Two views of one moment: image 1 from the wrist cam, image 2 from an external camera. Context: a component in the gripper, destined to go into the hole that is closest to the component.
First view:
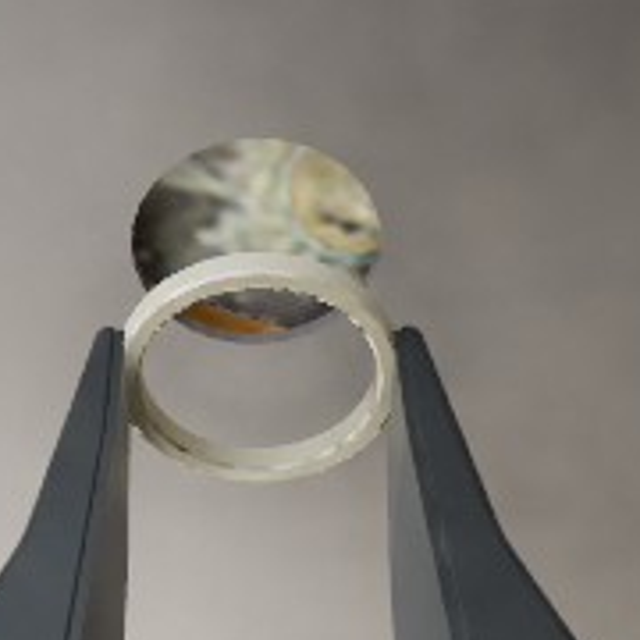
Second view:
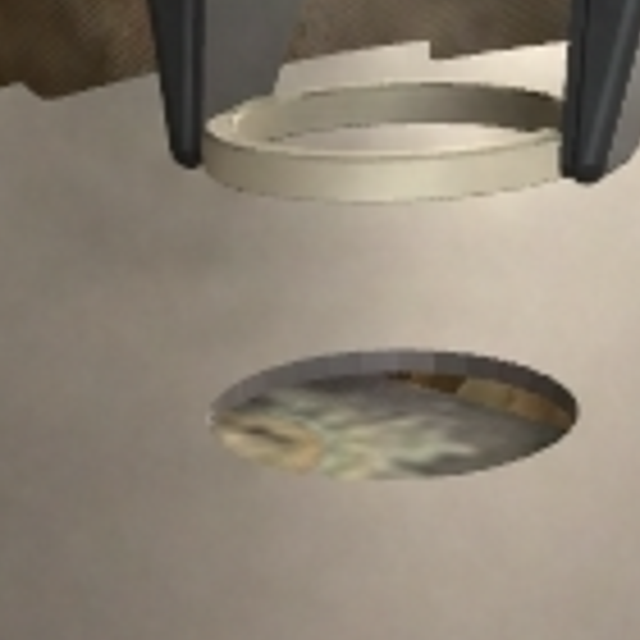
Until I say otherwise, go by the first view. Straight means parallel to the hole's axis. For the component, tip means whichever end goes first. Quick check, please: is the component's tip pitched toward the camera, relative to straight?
Yes

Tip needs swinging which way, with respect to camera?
Away from the camera.
